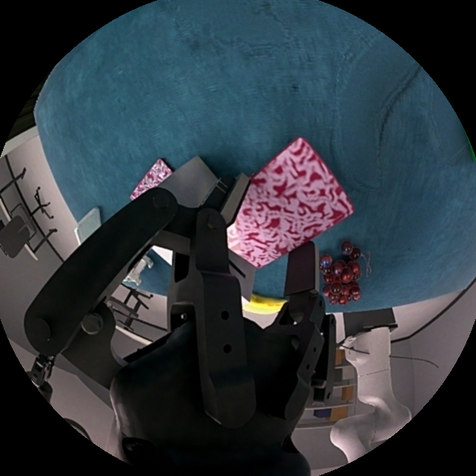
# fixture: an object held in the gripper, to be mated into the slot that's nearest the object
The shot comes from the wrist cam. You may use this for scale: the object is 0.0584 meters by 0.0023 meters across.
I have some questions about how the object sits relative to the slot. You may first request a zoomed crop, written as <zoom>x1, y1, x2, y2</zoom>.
<zoom>160, 100, 390, 330</zoom>
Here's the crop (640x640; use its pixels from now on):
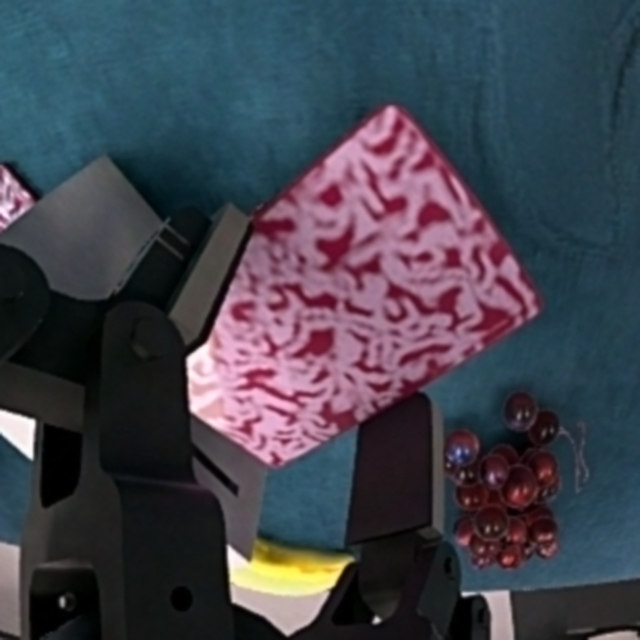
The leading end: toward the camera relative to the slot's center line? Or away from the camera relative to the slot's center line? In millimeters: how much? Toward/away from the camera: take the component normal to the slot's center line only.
0.3 mm away
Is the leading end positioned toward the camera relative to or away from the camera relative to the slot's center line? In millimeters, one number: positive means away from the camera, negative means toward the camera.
0.3
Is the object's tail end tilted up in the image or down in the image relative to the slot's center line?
Up
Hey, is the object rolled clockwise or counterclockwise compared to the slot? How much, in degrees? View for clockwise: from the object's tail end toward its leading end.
1 degree counterclockwise
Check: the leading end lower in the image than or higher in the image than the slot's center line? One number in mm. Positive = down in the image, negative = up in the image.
0.9
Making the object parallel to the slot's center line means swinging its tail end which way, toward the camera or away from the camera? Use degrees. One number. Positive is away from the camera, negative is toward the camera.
6
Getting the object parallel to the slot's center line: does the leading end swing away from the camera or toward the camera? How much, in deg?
6 degrees toward
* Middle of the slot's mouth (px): (168, 425)
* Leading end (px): (201, 415)
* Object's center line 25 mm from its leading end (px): (264, 370)
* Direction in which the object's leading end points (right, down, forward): [-0.64, 0.48, 0.59]
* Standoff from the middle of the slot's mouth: 11.8 mm
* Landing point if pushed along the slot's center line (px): (170, 427)
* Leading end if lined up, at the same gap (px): (199, 412)
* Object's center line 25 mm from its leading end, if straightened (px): (277, 384)
